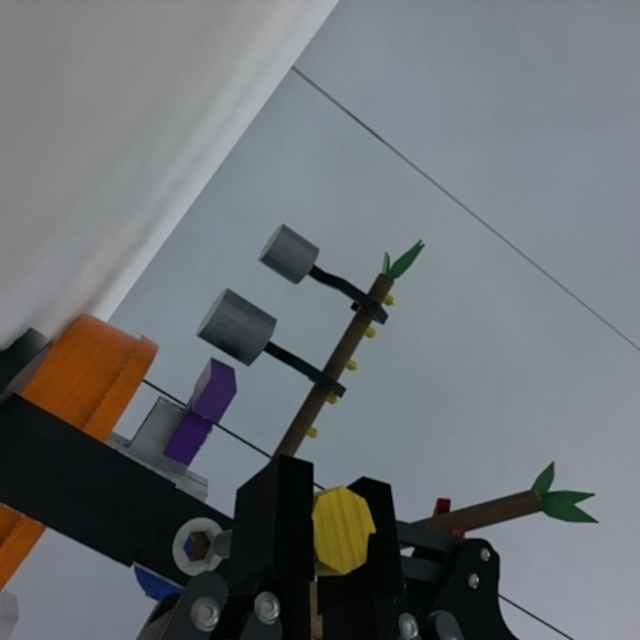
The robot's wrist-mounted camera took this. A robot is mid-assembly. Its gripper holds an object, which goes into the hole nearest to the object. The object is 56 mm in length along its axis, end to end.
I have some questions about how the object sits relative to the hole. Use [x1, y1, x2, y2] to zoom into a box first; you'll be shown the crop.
[150, 500, 260, 610]
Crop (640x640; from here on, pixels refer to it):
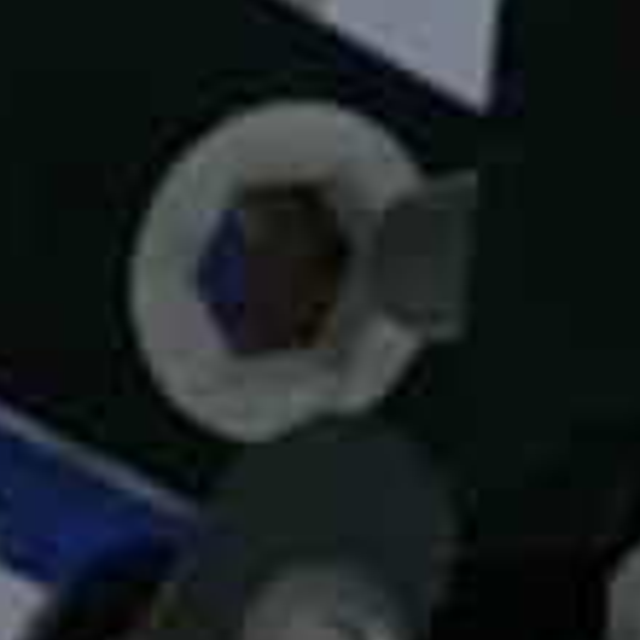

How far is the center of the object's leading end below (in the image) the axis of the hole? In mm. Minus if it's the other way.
-0.8

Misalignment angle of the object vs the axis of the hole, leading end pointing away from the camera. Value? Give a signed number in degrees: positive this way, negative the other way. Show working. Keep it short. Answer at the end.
Leading end at [395, 264]
10 mm back along its center line: [492, 251]
If it were straight, that would be at [476, 274]
The difference has a component of 12.5 px away from the camera
At about 22.52 px/mm, that's 12.5 / 22.52 = 0.6 mm
Its tail end leans asin(0.6 / 10) = 3° that way, so its leading end points toward the camera
Answer: -3

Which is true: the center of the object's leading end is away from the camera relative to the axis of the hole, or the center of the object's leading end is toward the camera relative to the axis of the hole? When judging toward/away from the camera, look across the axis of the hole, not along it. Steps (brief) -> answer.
Leading end at [395, 264], hole at [289, 270]
Gap along the axis ≈ 4.9 mm
Pushed straight in, it lands at [358, 259]
Its miss has a component of 65.9 px away from the camera
Scale that way ≈ 21.23 px/mm
Offset = 65.9 / 21.23 = 3.1 mm
Answer: Away
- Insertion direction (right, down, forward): [-0.49, 0.29, 0.82]
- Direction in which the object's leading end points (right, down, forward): [-0.54, 0.36, 0.76]
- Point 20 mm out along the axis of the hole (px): [444, 292]
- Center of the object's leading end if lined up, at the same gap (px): [324, 275]
